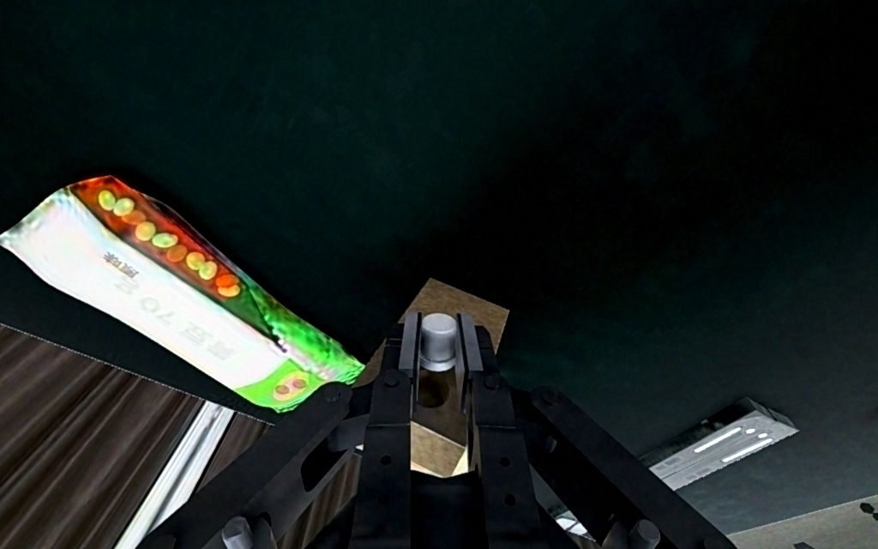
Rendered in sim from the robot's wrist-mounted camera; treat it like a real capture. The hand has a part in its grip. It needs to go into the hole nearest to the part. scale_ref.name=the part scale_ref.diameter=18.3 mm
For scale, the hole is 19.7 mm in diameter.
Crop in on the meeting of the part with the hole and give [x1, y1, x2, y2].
[340, 300, 470, 430]
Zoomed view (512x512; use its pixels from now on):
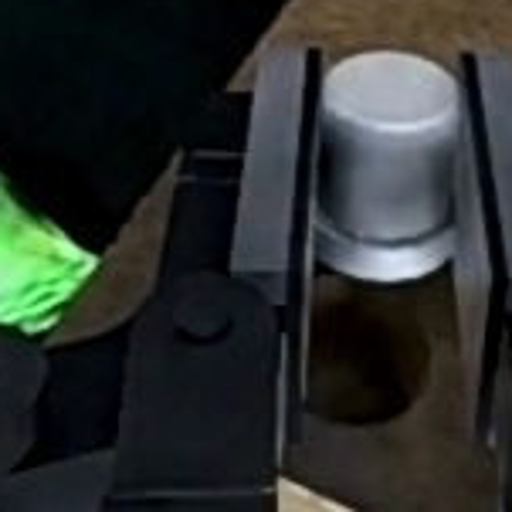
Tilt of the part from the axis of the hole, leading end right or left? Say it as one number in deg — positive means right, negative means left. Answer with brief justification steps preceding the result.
Leading end at (379, 226)
10 mm back along its center line: (385, 154)
If it were straight, that would be at (399, 167)
The difference has a component of 17.1 px left
At about 9.14 px/mm, that's 17.1 / 9.14 = 1.9 mm
Its back end leans asin(1.9 / 10) = 11° that way, so its leading end points right
So: 11
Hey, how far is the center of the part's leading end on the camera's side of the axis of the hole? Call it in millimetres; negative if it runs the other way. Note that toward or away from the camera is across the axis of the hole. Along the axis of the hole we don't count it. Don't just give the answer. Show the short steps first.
Leading end at (379, 226), hole at (347, 347)
Gap along the axis ≈ 12.1 mm
Pushed straight in, it lands at (357, 293)
Its miss has a component of 54.4 px away from the camera
Scale that way ≈ 7.09 px/mm
Offset = 54.4 / 7.09 = 7.7 mm
So: -7.7
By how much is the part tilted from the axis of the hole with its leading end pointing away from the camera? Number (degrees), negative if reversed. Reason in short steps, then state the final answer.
If it were straight, the part would be seen about 42° from end-on
It's seen about 51° from end-on
Its back end leans 51 - 42 = 9° away from the camera, so its leading end points toward the camera
So: -9
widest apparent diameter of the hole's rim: 176 px
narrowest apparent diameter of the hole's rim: 146 px
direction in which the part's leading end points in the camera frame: [-0.07, 0.90, 0.44]
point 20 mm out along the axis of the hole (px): (385, 234)
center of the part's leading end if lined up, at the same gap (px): (369, 280)
